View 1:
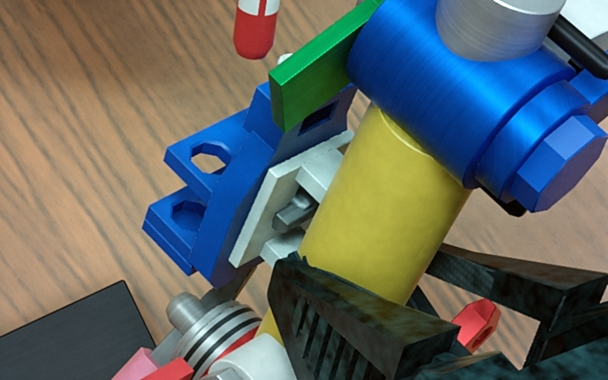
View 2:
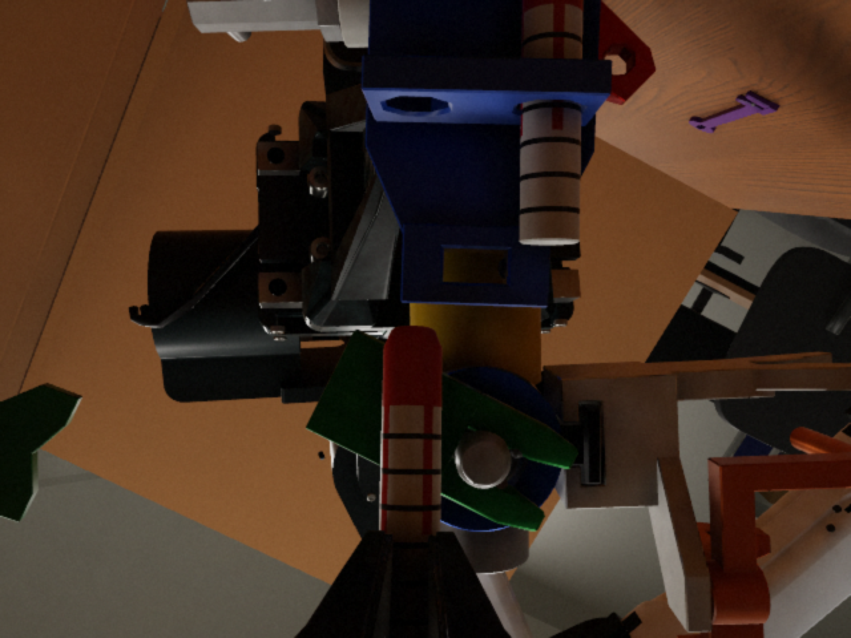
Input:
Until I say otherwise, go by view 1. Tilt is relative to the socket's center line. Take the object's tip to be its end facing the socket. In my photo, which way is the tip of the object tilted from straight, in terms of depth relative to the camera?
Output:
Toward the camera

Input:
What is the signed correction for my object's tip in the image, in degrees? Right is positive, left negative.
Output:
-11°

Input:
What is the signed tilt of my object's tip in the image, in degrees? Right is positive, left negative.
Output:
11°

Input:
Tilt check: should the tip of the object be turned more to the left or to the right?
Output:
left
